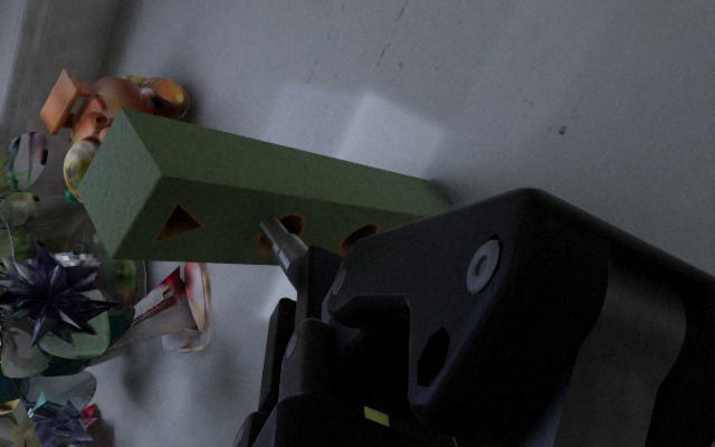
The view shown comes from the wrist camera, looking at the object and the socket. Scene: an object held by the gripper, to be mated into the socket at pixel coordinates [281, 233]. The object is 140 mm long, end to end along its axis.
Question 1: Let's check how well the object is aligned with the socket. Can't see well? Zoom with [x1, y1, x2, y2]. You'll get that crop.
[160, 150, 320, 310]
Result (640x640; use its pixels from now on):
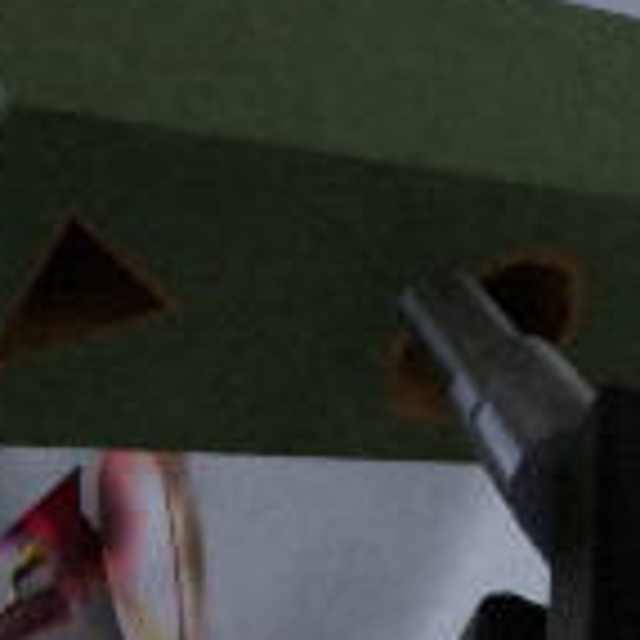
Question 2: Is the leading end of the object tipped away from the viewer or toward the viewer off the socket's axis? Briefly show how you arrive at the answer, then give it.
If it were straight, the object would be seen about 55° from end-on
It's seen about 43° from end-on
Its rear end leans 55 - 43 = 12° toward the viewer, so its leading end points away from the viewer
Answer: Away
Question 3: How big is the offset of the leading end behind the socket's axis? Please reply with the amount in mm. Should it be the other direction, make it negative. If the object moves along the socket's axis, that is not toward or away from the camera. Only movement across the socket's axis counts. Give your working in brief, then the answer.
Leading end at (435, 298), socket at (488, 337)
Gap along the axis ≈ 6.0 mm
Pushed straight in, it lands at (397, 243)
Its miss has a component of 128.6 px toward the viewer
Scale that way ≈ 7.48 px/mm
Offset = 128.6 / 7.48 = 17.2 mm
Answer: -17.2
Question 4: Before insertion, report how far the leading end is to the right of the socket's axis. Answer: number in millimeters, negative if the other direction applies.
-1.6
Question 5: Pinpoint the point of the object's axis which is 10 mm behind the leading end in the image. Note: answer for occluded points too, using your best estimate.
(496, 375)
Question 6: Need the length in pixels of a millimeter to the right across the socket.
12.7
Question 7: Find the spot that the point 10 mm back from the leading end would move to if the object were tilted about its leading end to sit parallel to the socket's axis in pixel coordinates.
(503, 394)
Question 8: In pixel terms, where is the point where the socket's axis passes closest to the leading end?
(525, 389)
